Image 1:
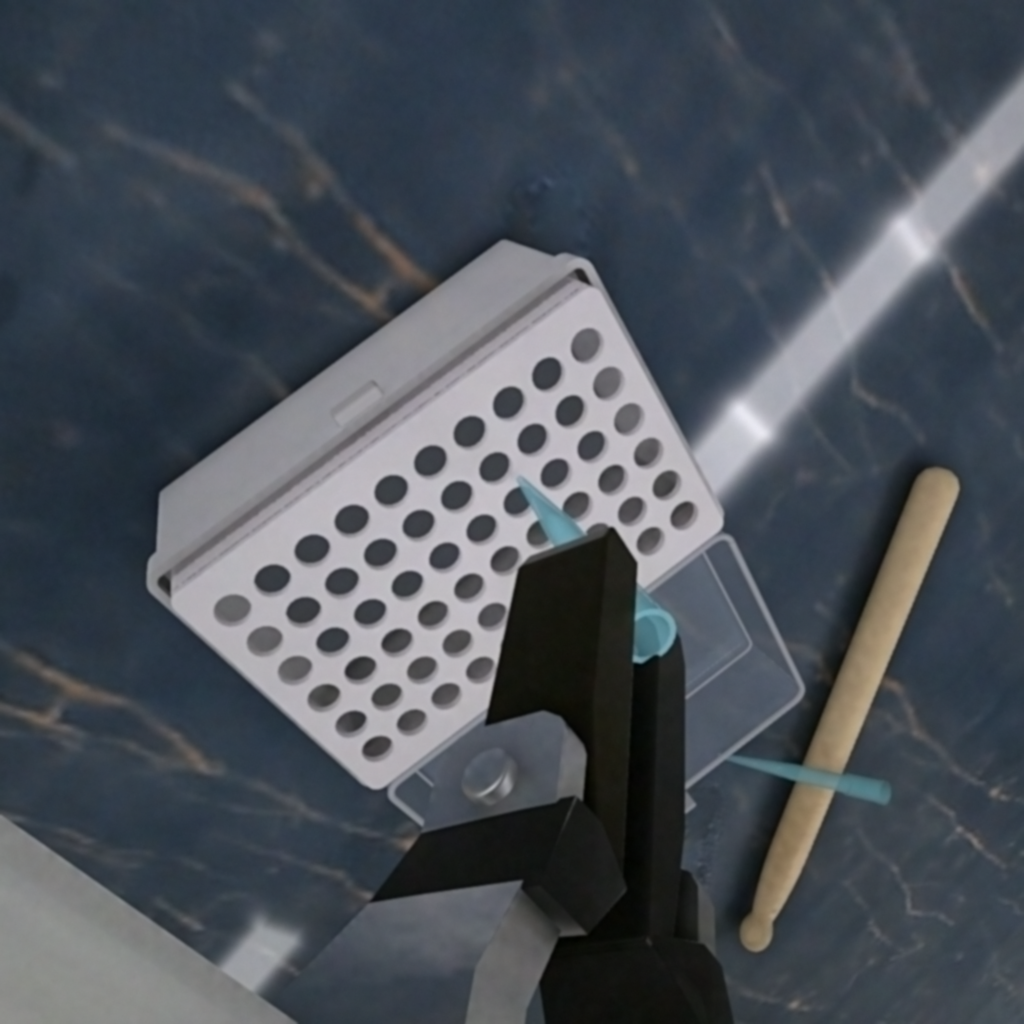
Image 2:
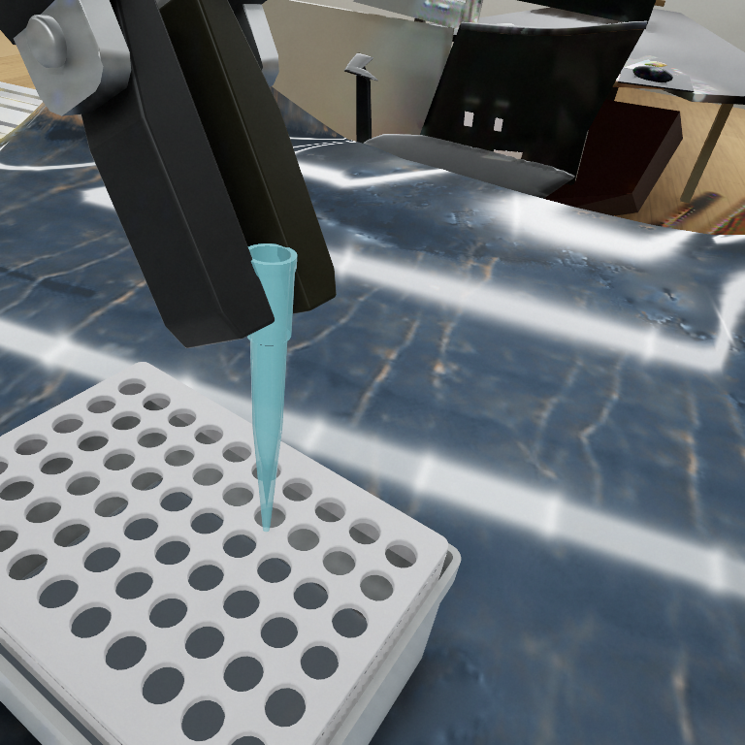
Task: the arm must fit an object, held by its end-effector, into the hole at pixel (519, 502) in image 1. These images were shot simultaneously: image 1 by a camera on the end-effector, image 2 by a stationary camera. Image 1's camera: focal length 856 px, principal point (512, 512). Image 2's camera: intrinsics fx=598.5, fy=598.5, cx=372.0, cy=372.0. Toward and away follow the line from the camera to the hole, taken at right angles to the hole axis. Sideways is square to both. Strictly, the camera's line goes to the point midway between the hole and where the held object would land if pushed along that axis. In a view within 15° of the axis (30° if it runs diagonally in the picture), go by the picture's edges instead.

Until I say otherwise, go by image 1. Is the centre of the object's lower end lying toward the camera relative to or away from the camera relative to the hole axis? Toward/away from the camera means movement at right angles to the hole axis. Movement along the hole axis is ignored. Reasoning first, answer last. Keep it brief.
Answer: Image 1: leading end at (519, 478), hole at (519, 502)
Image 2: leading end at (266, 529), hole at (239, 543)
Let g be the gap along the axis, d the offset away from image 1's camera, and s the offset to the right in image 1
s ≈ 3.6 mm
In image 1 it looks -4.0 mm out along the axis: 0.51 g + 0.86 d - 0.02 s = -4.0
In image 2 it looks 2.5 mm out along the axis: 0.6 g - 0.63 d - 0.49 s = 2.5
Solving: g = 1.4 mm, d = -5.4 mm
So: toward
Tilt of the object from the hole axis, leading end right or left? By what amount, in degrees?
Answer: 2° right
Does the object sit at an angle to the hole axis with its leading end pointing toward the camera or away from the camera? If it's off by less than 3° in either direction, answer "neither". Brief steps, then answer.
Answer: If it were straight, the object would be seen about 30° from end-on
It's seen about 26° from end-on
Its tail end leans 30 - 26 = 4° toward the camera, so its leading end points away from the camera
So: away
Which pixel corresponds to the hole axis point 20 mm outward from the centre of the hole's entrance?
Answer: (552, 539)
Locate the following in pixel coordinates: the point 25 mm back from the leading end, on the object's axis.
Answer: (555, 522)
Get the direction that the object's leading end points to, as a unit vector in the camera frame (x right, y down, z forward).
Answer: [-0.28, -0.38, 0.88]
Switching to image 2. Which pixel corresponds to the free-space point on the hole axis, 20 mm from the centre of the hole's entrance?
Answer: (237, 484)
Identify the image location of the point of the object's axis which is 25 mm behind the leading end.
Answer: (267, 448)
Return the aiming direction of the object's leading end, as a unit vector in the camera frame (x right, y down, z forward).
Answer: [-0.11, 0.83, 0.55]
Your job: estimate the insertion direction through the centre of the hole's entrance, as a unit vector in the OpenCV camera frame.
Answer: [-0.11, 0.79, 0.60]
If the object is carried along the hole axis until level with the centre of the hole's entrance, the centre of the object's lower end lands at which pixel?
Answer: (266, 533)
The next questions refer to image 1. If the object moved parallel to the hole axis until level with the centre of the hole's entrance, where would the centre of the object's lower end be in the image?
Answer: (517, 476)
